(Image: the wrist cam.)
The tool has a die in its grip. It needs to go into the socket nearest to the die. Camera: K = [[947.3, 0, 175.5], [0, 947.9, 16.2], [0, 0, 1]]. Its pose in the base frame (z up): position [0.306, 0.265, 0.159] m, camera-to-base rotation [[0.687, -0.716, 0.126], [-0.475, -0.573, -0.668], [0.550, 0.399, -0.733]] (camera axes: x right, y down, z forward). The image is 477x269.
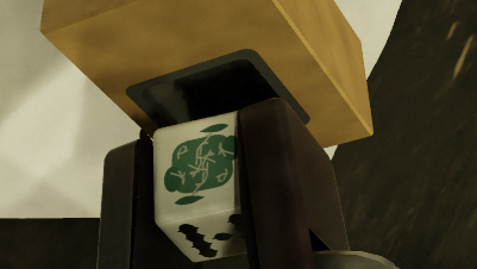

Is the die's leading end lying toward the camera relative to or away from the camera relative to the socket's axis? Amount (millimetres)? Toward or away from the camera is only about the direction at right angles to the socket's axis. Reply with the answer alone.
2.1 mm toward
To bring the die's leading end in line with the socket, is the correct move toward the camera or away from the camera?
Away
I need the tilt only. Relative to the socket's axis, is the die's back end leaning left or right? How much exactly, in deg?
3° right
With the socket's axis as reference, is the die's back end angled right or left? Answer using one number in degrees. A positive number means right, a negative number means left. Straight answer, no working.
3
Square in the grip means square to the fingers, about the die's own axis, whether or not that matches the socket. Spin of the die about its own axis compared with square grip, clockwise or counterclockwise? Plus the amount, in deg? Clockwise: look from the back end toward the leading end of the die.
9° clockwise
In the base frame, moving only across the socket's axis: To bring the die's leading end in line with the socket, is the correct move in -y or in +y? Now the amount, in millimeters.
2.1 mm -y
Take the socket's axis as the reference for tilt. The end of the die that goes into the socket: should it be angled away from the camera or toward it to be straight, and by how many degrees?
Away from the camera, 2°
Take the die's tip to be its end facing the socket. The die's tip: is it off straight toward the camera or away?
Toward, by 2°.
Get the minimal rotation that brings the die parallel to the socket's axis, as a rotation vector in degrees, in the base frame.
[-3, -2, -2]
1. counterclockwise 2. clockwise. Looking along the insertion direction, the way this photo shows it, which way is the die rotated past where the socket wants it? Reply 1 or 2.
2
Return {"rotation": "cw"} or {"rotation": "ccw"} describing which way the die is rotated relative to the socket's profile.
{"rotation": "cw"}
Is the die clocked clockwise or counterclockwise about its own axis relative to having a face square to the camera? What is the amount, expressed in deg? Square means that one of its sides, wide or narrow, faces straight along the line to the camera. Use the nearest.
16° counterclockwise
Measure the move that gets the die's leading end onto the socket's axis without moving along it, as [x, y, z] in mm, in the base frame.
[-0.4, -2.1, -0.3]
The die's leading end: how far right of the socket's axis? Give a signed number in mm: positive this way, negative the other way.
-0.5
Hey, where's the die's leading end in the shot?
(216, 140)
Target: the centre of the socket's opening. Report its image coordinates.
(219, 106)
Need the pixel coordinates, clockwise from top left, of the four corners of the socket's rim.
(137, 91), (246, 56), (298, 119), (195, 149)
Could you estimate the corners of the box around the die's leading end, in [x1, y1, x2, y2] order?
[150, 104, 279, 173]
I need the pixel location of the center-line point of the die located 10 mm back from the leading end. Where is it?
(220, 198)
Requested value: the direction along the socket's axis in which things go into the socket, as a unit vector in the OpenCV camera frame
[0.02, -0.77, 0.64]
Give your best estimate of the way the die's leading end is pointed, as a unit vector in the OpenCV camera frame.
[-0.04, -0.79, 0.61]
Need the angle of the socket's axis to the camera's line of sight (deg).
55
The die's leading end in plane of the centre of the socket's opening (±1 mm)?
No
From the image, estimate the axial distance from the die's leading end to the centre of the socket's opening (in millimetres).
8.0
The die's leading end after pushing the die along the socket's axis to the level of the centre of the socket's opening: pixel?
(216, 98)
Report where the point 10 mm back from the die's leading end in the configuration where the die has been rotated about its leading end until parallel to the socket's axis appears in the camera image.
(217, 197)
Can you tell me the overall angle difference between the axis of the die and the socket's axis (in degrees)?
4
